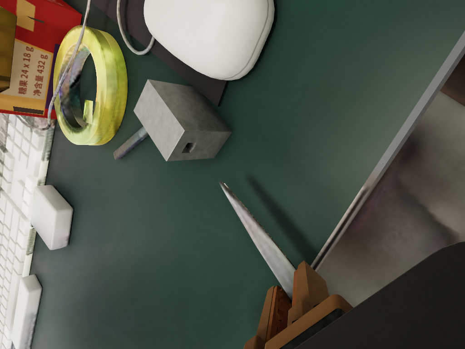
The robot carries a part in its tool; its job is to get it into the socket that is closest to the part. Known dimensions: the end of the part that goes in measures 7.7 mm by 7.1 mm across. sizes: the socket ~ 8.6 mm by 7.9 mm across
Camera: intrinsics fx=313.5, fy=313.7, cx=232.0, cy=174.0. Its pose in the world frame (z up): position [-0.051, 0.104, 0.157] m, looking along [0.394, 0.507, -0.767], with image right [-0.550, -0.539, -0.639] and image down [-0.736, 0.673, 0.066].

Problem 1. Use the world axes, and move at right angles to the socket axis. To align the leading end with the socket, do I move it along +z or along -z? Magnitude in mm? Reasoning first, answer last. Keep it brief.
Move right ≈ -3.6 mm, along [0.00, -0.80, -0.60]
Move farther from the camera ≈ 2.2 mm, along [0.00, 0.60, -0.80]
z: -3.6 × -0.6 + 2.2 × -0.8 = 0.4 mm
=> +z, 0.4 mm
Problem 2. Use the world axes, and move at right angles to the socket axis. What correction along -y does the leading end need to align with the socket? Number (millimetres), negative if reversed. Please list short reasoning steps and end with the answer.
Move right ≈ -3.6 mm, along [0.00, -0.80, -0.60]
Move farther from the camera ≈ 2.2 mm, along [0.00, 0.60, -0.80]
y: -3.6 × -0.8 + 2.2 × 0.6 = 4.2 mm
=> -4.2
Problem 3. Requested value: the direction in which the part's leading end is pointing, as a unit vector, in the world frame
[1.00, 0.01, -0.01]
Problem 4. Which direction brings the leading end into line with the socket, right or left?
left
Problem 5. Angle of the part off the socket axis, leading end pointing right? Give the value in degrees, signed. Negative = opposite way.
0
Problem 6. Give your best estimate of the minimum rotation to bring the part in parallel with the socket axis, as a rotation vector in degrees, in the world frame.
[0, -1, 0]
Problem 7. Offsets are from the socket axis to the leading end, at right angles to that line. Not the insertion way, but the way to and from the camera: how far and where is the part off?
2.2 mm too close to the camera
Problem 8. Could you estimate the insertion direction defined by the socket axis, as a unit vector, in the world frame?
[1.00, 0.00, 0.00]
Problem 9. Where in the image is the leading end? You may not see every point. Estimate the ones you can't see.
(221, 182)
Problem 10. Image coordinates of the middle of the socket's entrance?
(189, 147)
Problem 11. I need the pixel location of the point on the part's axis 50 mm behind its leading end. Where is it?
(276, 259)
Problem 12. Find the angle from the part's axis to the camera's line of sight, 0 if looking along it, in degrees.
66°
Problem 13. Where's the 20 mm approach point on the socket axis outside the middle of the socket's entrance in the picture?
(206, 172)
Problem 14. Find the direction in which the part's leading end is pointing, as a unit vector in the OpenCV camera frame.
[-0.55, -0.73, 0.41]
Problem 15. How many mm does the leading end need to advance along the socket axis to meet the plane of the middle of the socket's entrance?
31.5 mm
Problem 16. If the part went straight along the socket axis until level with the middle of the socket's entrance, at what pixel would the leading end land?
(193, 142)
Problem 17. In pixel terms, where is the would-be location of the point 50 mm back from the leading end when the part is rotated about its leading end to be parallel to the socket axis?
(277, 259)
